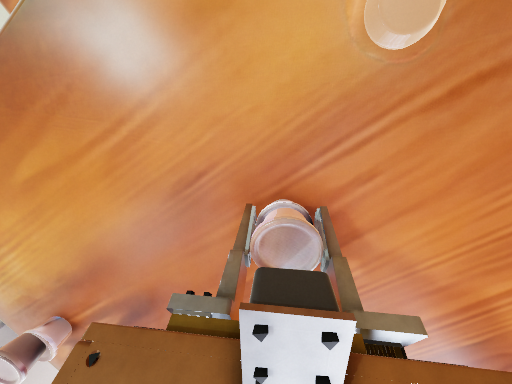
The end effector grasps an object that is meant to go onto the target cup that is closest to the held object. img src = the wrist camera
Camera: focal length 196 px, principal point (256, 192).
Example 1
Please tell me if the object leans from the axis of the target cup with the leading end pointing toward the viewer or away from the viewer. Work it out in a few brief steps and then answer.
If it were straight, the object would be seen about 26° from end-on
It's seen about 32° from end-on
Its tail end leans 32 - 26 = 6° away from the viewer, so its leading end points toward the viewer
=> toward
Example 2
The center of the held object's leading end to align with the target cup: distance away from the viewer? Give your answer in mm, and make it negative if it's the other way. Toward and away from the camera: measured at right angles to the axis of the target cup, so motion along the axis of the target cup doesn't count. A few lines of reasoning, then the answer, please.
Leading end at (284, 226), target cup at (284, 230)
Gap along the axis ≈ 3.8 mm
Pushed straight on, it lands at (284, 224)
Its miss has a component of 5.8 px toward the viewer
Scale that way ≈ 1.3 px/mm
Offset = 5.8 / 1.3 = 4.5 mm
=> 4.5
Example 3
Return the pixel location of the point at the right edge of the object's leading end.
(307, 226)
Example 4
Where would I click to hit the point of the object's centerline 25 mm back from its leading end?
(285, 250)
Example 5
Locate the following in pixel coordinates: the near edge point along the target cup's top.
(282, 202)
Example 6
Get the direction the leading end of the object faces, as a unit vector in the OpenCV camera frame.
[0.12, -0.37, 0.92]
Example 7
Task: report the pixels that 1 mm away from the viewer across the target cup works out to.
1.3
